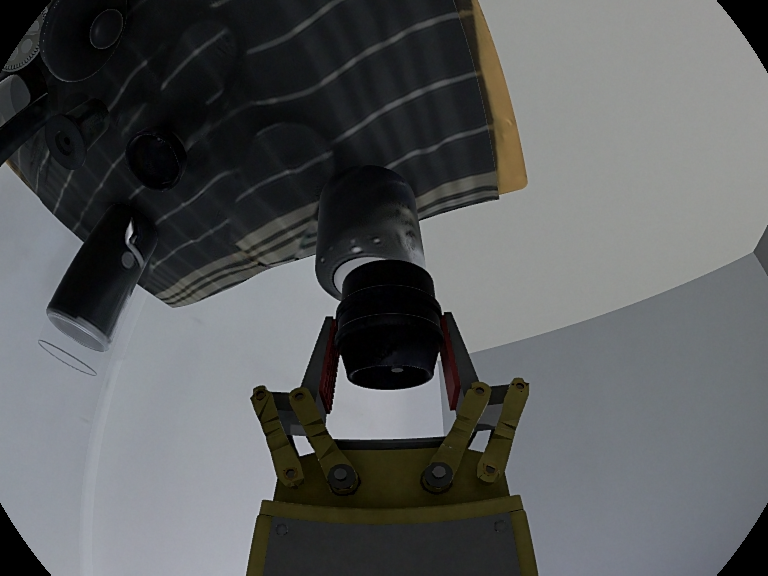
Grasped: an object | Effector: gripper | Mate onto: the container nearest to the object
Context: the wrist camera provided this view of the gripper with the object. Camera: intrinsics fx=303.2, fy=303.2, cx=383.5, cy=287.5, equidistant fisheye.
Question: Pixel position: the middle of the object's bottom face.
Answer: (388, 288)

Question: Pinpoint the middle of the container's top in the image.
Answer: (370, 282)

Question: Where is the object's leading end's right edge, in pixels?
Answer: (433, 288)

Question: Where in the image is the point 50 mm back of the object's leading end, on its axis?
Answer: (389, 360)

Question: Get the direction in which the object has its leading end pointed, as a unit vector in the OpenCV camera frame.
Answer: [-0.01, -0.82, 0.57]

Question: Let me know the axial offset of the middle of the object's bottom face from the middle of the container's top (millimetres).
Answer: 9.4 mm

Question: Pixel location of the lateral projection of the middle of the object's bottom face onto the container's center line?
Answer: (370, 293)

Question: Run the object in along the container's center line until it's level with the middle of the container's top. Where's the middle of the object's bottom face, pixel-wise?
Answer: (387, 276)

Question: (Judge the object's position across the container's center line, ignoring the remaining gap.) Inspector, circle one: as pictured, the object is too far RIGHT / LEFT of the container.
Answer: Right

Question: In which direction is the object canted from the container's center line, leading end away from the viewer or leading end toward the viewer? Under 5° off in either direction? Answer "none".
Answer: none

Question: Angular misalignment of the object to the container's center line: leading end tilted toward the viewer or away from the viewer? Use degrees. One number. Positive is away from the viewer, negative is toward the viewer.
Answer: -1

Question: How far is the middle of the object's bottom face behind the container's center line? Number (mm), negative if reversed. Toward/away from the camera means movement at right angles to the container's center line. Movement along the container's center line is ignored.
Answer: -5.9
